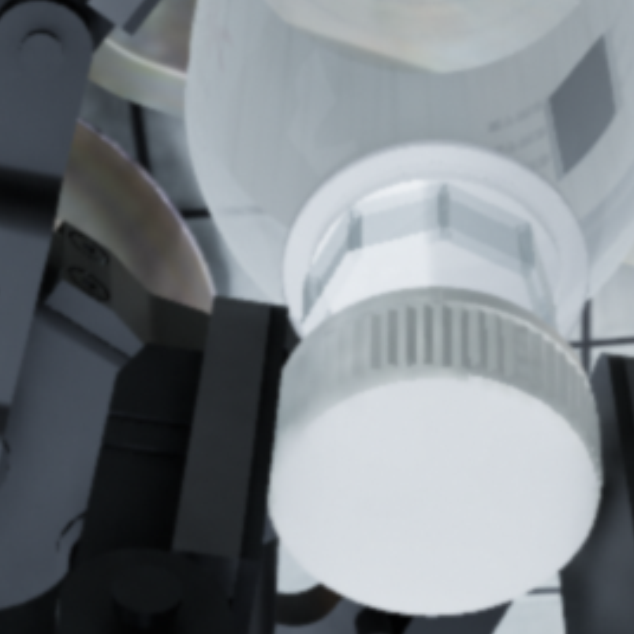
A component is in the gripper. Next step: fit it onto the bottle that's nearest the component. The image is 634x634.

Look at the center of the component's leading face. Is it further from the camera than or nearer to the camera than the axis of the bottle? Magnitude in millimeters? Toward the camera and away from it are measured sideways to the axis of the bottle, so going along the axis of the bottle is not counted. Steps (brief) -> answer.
Leading end at (434, 413), bottle at (430, 338)
Gap along the axis ≈ 9.9 mm
Pushed straight on, it lands at (432, 351)
Its miss has a component of 13.1 px further from the camera
Scale that way ≈ 8.68 px/mm
Offset = 13.1 / 8.68 = 1.5 mm
Answer: further, 1.5 mm
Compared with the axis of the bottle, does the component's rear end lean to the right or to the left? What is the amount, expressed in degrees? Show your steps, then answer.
Leading end at (434, 413)
10 mm back along its center line: (434, 486)
If it were straight, that would be at (435, 481)
The difference has a component of 1.4 px to the left
At about 11.47 px/mm, that's 1.4 / 11.47 = 0.1 mm
Its rear end leans asin(0.1 / 10) = 1° that way, so its leading end points to the right
Answer: left, 1°
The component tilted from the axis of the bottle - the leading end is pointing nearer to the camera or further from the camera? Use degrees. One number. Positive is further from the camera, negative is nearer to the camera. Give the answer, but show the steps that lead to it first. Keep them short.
If it were straight, the component would be seen about 36° from end-on
It's seen about 40° from end-on
Its rear end leans 40 - 36 = 4° further from the camera, so its leading end points nearer to the camera
Answer: -4
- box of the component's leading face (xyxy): [272, 283, 593, 531]
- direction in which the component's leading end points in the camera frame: [-0.06, -0.60, 0.80]
